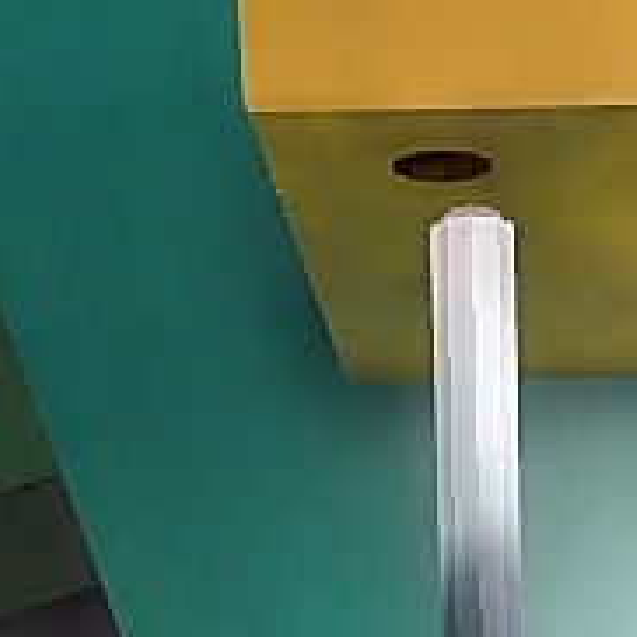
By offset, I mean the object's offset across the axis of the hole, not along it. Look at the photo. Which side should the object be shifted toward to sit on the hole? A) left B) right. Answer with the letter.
A

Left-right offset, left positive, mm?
-1.8 mm

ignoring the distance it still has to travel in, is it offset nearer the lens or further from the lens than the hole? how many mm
nearer the lens, 1.8 mm

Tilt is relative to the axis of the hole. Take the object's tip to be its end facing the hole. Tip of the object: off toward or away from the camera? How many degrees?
Away, 5°

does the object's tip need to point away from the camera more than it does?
no

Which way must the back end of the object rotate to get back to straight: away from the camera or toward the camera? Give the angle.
Away from the camera, 5°
